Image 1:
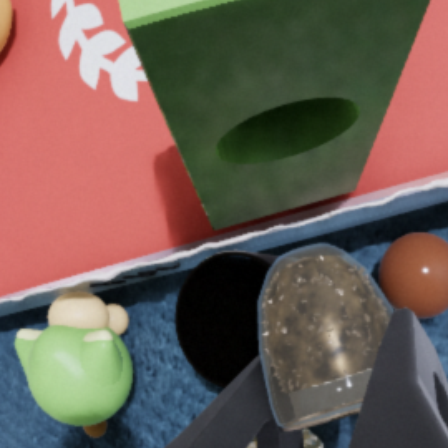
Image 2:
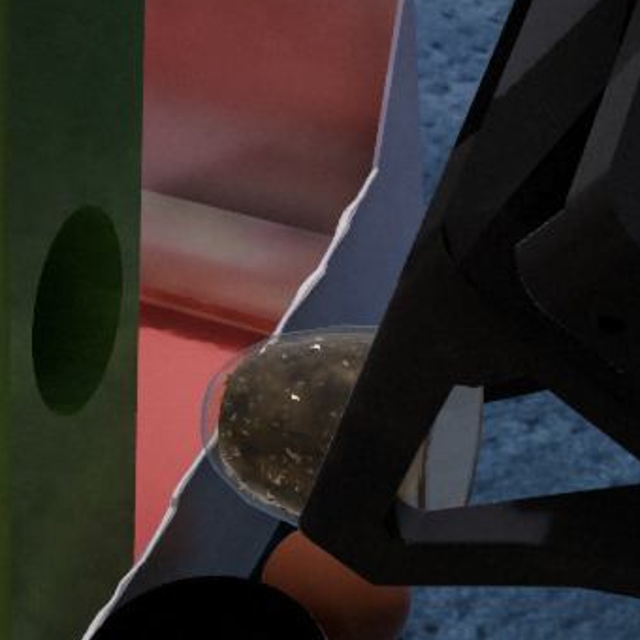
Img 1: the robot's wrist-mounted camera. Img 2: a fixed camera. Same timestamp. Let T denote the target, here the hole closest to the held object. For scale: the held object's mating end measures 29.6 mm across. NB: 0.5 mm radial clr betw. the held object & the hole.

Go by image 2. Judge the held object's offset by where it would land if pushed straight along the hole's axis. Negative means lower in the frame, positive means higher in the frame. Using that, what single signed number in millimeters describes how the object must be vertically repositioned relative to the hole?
+11.2 mm
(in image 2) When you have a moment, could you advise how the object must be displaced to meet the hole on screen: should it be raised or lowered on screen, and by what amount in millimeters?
Raised, 11.2 mm
